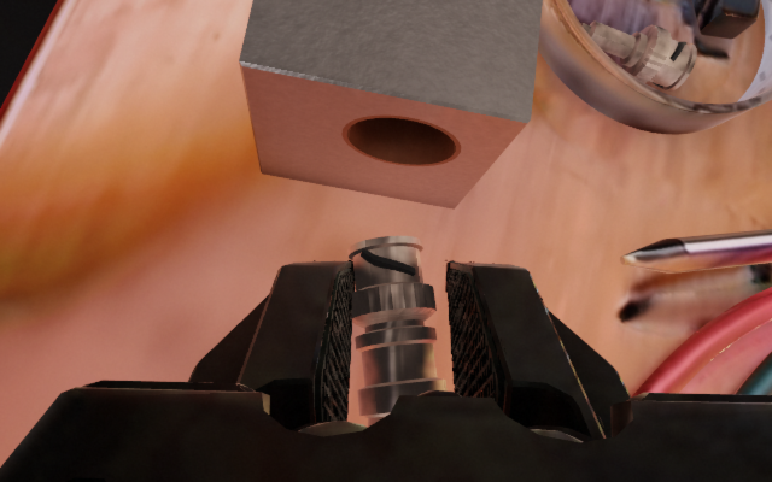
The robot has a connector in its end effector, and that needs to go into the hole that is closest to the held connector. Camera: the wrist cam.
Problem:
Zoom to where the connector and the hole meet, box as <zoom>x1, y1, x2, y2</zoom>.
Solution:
<zoom>220, 10, 690, 480</zoom>
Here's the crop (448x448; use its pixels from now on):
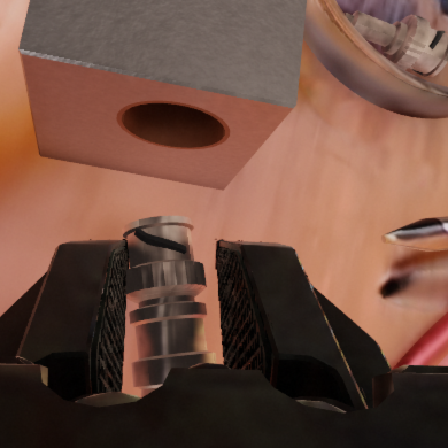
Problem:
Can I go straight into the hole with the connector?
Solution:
Not yet. Swing the connector's tail end 15° left, pivoting on its leading end. Then slide it straight in.
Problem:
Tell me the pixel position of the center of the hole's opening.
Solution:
(172, 127)
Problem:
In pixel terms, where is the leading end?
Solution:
(157, 225)
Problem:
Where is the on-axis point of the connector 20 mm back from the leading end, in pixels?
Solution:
(170, 336)
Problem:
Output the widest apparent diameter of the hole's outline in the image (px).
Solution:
105 px
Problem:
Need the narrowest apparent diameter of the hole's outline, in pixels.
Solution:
42 px
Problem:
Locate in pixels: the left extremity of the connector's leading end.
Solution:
(122, 229)
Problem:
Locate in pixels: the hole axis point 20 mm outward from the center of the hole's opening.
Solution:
(157, 227)
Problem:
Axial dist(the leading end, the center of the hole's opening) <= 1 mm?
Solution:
no
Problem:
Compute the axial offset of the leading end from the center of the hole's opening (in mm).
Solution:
19.9 mm
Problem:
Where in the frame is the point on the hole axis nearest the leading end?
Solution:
(157, 226)
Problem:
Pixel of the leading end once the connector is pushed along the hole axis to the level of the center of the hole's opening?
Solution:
(173, 125)
